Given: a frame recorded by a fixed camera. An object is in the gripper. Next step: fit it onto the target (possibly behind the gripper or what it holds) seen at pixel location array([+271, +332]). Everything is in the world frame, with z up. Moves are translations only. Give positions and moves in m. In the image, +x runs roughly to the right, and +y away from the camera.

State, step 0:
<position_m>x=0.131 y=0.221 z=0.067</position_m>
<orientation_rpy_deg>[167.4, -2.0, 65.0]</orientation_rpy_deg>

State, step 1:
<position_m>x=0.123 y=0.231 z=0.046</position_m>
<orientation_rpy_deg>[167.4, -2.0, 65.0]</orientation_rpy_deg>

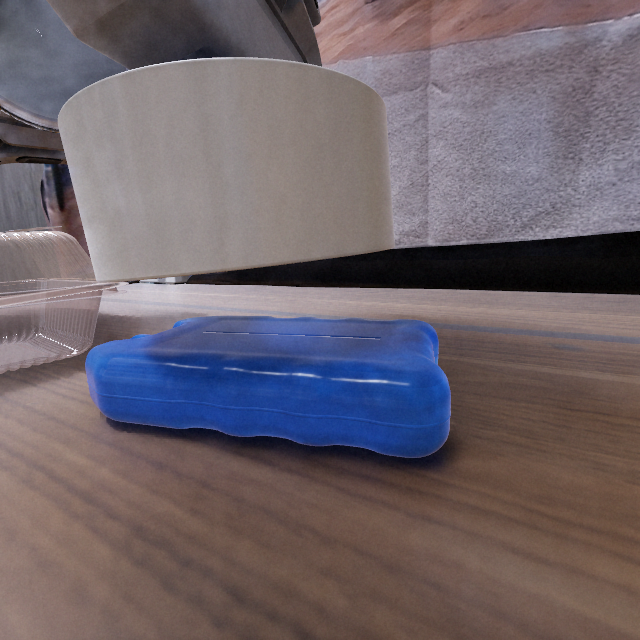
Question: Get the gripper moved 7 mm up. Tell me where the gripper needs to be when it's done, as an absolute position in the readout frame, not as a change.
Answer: x=0.123 y=0.231 z=0.053
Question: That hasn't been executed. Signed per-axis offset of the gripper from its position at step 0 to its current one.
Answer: x=-0.008 y=0.010 z=-0.021
